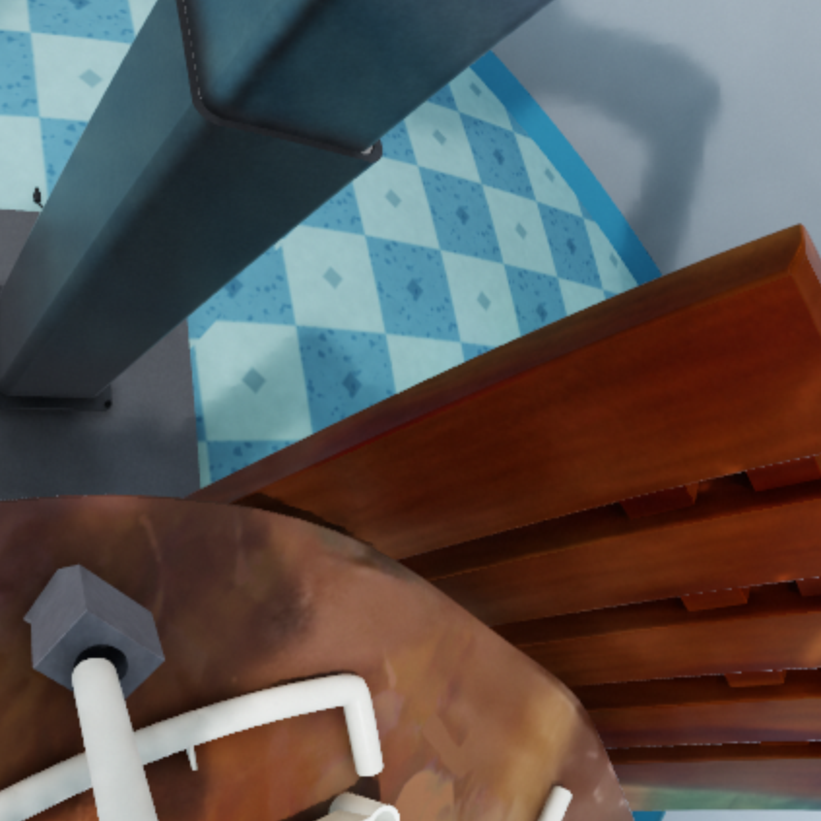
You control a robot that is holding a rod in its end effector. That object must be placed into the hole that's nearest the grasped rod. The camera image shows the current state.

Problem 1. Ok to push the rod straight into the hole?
Not yet. Swing the rod's rear end 3.0° left, pivoting on its leading end. Move the rod 3 mm right. Then guide it straight in.
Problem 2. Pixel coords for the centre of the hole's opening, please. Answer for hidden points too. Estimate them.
(100, 667)
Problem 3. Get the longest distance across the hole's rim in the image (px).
55
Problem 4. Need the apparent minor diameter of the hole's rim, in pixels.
44
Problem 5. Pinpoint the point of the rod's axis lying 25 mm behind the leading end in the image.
(104, 720)
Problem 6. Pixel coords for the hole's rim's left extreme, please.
(73, 671)
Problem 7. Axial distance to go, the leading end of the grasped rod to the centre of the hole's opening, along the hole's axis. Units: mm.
4 mm
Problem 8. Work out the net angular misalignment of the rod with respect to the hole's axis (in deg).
3.2
